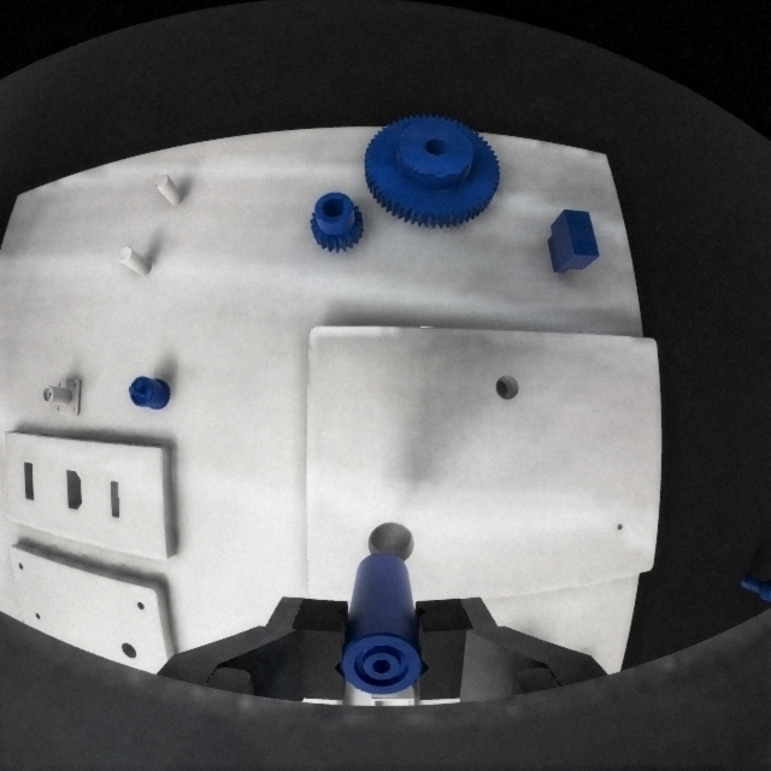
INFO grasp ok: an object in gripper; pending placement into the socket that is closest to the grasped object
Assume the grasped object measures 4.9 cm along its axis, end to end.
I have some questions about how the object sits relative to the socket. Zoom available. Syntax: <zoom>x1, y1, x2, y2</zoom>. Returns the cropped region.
<zoom>260, 510, 450, 700</zoom>
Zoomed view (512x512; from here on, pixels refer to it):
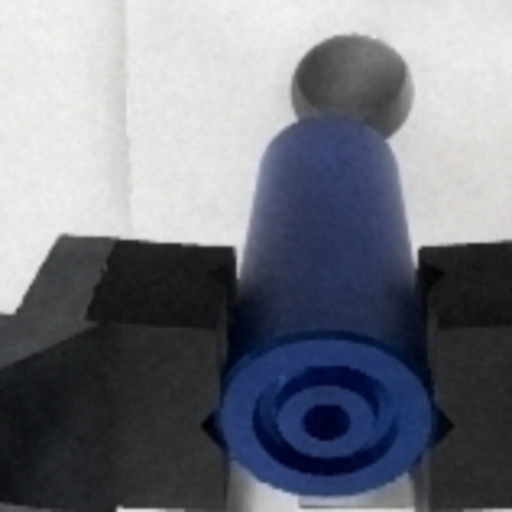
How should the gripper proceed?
Shift the object 0.0035 m right and 0.0025 m toward the camera. Then push it straight in.
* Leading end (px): [328, 177]
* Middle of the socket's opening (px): [352, 92]
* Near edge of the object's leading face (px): [325, 113]
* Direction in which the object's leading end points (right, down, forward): [0.00, 0.09, 1.00]
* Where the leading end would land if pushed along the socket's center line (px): [328, 110]
